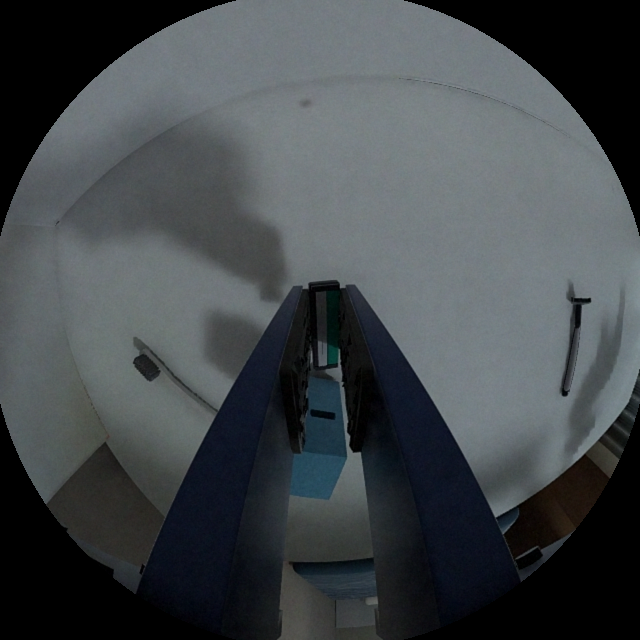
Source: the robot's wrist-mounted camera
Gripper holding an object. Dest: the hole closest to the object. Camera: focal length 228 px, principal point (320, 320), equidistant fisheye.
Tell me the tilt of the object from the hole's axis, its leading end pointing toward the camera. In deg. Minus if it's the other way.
-18

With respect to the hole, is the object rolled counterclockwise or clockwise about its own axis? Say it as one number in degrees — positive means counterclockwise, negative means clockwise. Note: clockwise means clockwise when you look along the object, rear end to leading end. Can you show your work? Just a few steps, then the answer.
Across its leading end, its midline runs from (313, 368) to (337, 364)
Matched to the hole, that would run from (313, 366) to (338, 366)
So it's rolled about 14° counterclockwise
=> 14

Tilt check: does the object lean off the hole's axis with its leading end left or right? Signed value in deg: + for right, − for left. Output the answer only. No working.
10

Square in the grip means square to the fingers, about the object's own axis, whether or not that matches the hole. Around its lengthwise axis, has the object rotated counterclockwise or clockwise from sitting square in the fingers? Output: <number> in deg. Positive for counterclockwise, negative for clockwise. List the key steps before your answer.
Across its leading end, its midline runs from (313, 368) to (337, 364)
Square in the fingers, that would run from (312, 366) to (338, 366)
So it's rolled about 12° counterclockwise
=> 12
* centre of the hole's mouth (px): (322, 414)
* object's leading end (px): (325, 366)
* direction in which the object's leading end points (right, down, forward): [0.03, 0.87, 0.49]
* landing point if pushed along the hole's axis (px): (315, 411)
